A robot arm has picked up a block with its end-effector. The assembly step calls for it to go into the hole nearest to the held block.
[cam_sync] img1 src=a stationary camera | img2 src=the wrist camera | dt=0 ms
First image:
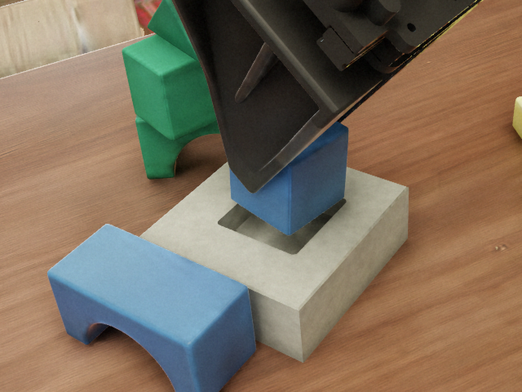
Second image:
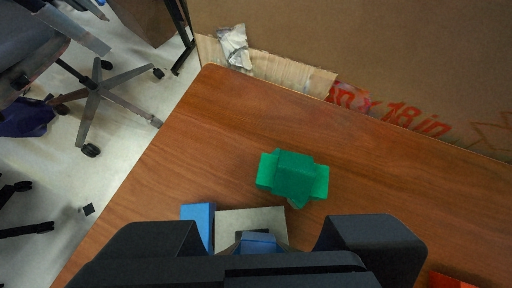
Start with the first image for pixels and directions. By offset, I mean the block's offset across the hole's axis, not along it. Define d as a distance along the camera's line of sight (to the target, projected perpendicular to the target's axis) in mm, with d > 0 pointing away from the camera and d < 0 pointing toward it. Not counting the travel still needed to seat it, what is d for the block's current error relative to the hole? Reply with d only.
3

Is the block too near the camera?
No

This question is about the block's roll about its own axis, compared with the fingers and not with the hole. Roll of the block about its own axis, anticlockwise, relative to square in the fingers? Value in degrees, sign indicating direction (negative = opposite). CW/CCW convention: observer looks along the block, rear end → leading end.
-6.4

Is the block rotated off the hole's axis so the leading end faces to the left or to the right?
Left

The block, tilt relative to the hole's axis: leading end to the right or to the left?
Left

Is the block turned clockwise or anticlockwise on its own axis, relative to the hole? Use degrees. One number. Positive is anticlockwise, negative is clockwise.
-9.0

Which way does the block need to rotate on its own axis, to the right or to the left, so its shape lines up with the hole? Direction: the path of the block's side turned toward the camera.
Right
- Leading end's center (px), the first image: (287, 198)
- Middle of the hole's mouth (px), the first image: (282, 211)
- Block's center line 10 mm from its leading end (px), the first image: (287, 175)
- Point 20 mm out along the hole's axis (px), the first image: (277, 164)
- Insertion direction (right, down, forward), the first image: [0.09, 0.79, 0.61]
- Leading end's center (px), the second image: (257, 249)
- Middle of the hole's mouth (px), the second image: (252, 249)
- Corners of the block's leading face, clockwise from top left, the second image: (242, 230), (273, 233), (272, 268), (239, 265)
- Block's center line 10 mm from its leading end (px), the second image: (257, 253)
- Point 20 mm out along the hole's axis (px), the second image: (252, 254)
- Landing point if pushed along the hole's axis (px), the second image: (257, 248)
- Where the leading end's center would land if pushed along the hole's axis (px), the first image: (288, 205)
